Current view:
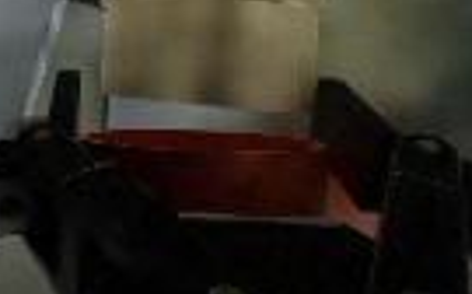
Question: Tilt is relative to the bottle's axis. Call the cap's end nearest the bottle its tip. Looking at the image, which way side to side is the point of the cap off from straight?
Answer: Left
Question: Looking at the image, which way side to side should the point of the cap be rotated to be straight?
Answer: Right
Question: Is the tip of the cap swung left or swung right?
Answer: It's swung left.
